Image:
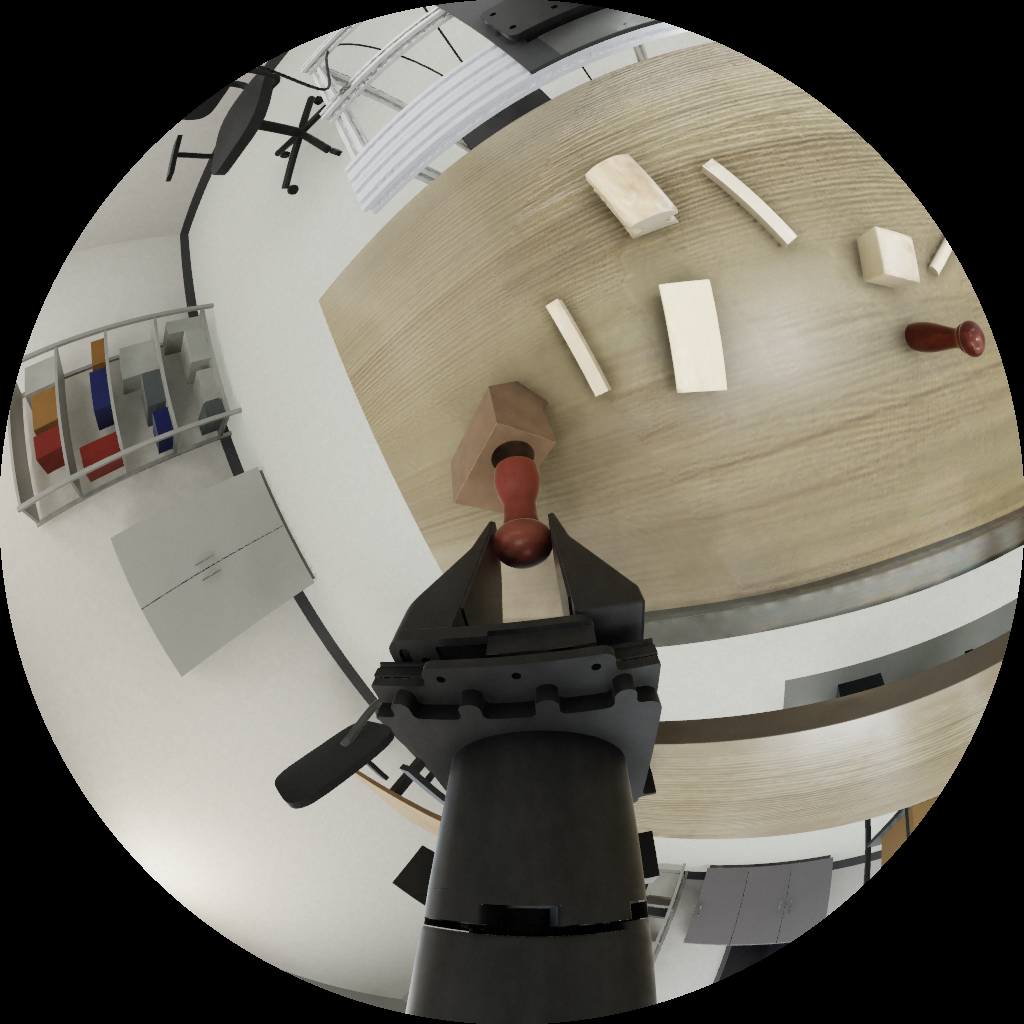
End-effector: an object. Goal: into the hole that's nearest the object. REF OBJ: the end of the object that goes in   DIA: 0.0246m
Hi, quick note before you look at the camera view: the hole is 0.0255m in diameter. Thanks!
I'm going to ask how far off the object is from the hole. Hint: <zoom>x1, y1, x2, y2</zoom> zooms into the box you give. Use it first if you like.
<zoom>410, 370, 640, 600</zoom>
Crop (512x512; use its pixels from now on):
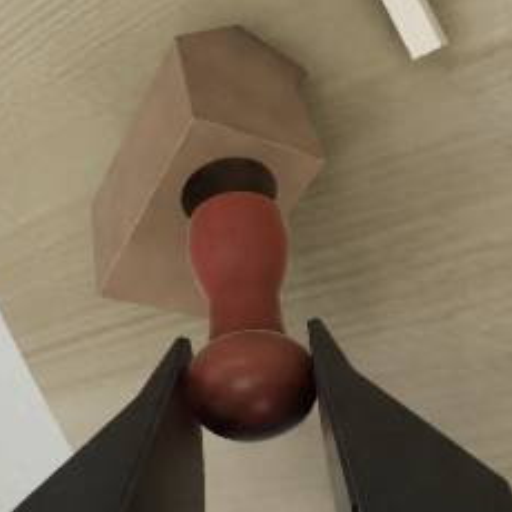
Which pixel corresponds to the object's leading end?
(236, 226)
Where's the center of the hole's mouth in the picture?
(229, 195)
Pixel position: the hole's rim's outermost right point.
(276, 184)
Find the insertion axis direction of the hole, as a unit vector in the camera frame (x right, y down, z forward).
[-0.16, -0.75, 0.64]
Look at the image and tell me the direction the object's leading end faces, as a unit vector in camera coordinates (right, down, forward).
[-0.06, -0.77, 0.63]
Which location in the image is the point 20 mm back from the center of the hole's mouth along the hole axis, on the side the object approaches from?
(242, 248)
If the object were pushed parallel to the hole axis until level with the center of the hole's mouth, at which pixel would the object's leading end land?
(226, 185)
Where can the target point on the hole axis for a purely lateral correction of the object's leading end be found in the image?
(239, 236)
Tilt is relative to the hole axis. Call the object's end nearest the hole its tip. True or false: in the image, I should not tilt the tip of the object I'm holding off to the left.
False
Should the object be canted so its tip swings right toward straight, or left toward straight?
Left
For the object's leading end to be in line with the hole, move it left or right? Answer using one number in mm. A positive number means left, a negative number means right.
0
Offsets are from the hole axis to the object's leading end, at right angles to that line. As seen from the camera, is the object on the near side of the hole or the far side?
near
